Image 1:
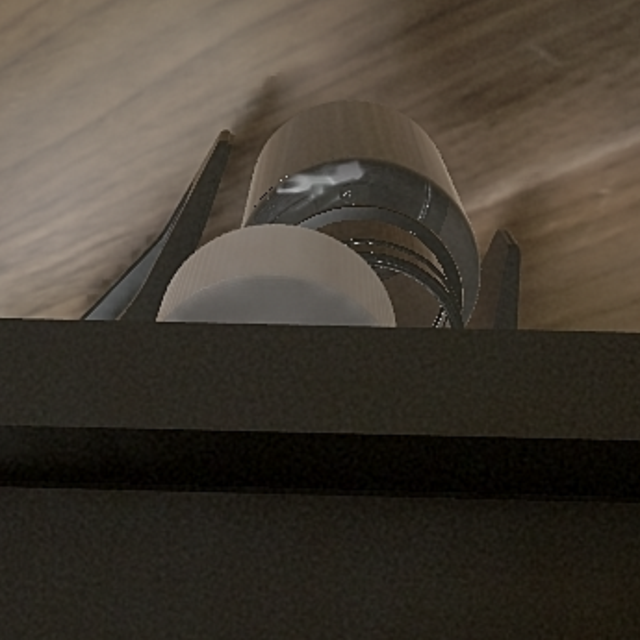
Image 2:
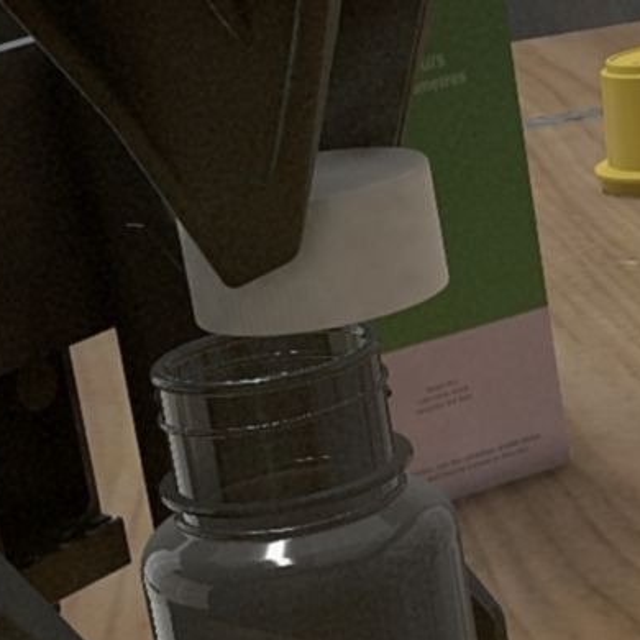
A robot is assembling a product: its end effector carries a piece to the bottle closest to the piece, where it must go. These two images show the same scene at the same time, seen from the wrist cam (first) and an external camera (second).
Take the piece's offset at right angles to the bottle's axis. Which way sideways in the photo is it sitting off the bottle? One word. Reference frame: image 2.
right
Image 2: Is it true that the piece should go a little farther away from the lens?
No
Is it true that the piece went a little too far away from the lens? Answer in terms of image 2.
Yes
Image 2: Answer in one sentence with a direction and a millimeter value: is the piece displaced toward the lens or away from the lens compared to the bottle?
It is displaced 10.9 mm away from the lens.
